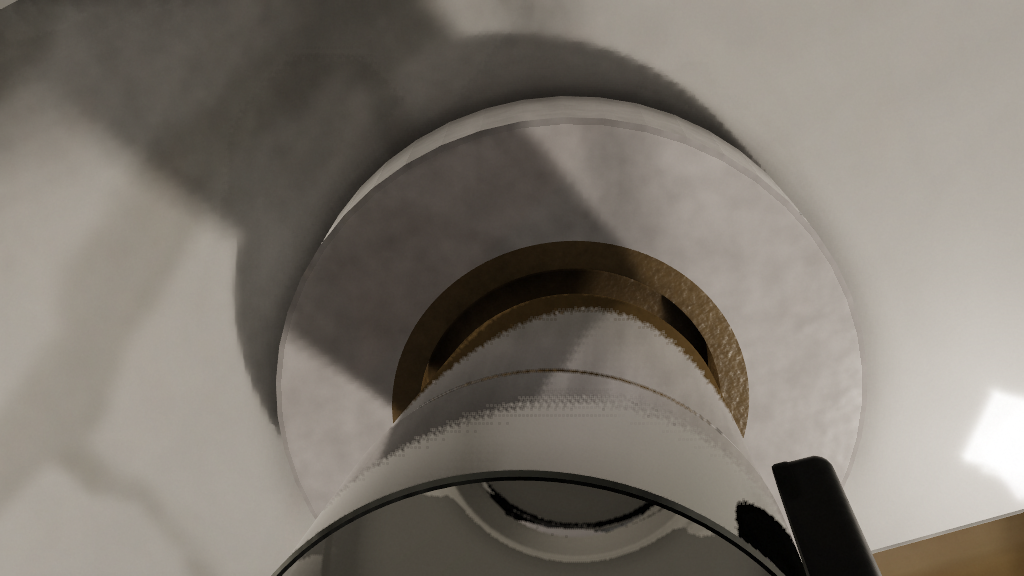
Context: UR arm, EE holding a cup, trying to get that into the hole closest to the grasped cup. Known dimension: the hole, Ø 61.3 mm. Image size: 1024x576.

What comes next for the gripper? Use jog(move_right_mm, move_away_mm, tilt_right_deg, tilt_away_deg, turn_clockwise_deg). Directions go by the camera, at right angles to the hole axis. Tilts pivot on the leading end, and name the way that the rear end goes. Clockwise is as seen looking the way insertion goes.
jog(-1.2, 4.6, 4, 5, 0)
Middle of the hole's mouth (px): (569, 410)
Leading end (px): (576, 423)
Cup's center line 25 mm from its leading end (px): (569, 480)
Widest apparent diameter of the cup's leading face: 254 px
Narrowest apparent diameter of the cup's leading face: 235 px
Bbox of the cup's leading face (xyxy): [451, 302, 705, 537]
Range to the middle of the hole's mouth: 22.4 cm
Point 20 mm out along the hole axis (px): (572, 458)
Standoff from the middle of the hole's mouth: 14.6 mm
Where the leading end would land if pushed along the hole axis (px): (574, 389)
